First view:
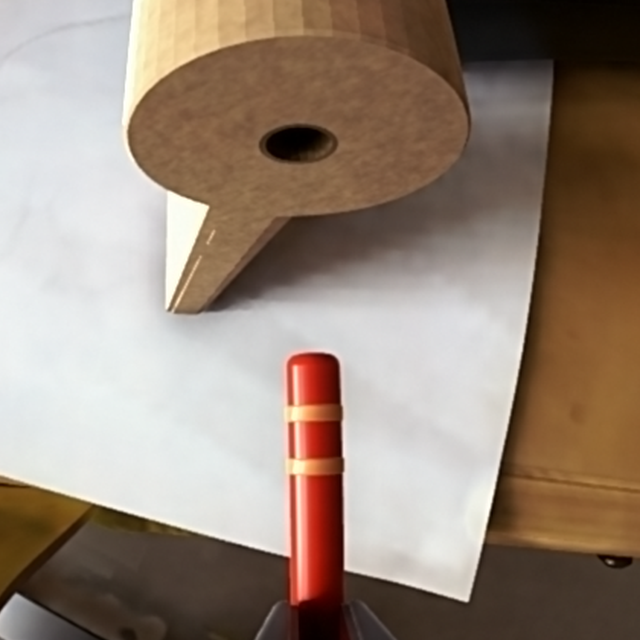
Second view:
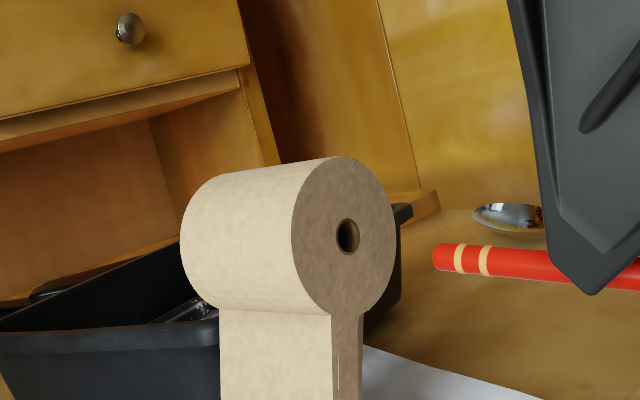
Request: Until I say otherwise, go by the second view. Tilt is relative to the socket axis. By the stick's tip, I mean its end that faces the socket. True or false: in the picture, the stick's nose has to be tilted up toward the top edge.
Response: False
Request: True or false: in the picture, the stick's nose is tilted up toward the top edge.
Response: True
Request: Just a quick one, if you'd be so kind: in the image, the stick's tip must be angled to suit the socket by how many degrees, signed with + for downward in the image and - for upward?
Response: +5°
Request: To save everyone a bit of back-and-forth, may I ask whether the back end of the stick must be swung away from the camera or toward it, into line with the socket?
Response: Toward
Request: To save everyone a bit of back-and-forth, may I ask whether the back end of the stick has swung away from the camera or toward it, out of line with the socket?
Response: Away
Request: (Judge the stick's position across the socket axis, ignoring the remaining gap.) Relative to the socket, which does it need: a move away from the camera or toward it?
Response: toward
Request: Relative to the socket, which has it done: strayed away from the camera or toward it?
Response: away
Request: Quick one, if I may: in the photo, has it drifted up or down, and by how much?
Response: Down, 6 mm
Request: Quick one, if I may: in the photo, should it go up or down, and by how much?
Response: Up, 6 mm
